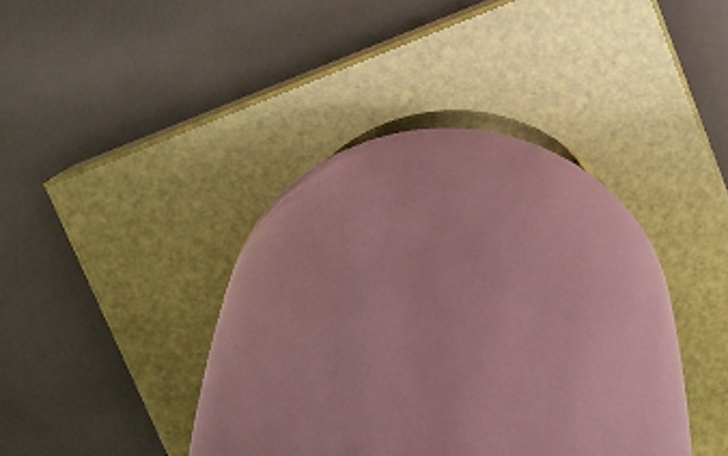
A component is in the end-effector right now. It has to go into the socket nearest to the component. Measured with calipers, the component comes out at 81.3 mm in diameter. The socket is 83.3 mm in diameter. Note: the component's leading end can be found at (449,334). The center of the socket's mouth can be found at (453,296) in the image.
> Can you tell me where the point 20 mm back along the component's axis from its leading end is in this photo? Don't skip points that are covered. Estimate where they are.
(446,395)
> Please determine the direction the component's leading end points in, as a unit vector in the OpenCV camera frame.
[-0.01, -0.32, 0.95]
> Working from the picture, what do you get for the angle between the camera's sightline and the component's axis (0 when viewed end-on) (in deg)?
29.7
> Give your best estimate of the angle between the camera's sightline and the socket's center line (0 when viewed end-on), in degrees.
15.4
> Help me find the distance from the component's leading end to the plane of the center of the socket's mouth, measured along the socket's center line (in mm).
44.1
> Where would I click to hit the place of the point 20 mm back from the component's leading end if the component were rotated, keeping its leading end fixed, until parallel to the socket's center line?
(457,369)
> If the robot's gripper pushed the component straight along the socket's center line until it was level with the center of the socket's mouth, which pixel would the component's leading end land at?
(434,276)
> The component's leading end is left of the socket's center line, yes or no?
Yes
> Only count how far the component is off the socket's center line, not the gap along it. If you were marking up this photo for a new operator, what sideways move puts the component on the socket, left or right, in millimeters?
Right, 4.3 mm
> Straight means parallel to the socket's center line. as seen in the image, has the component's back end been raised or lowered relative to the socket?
it's been lowered.
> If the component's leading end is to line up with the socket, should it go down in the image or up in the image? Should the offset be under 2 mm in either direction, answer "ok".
Down
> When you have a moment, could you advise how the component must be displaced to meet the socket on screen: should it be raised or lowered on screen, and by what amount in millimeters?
Lowered, 4.6 mm
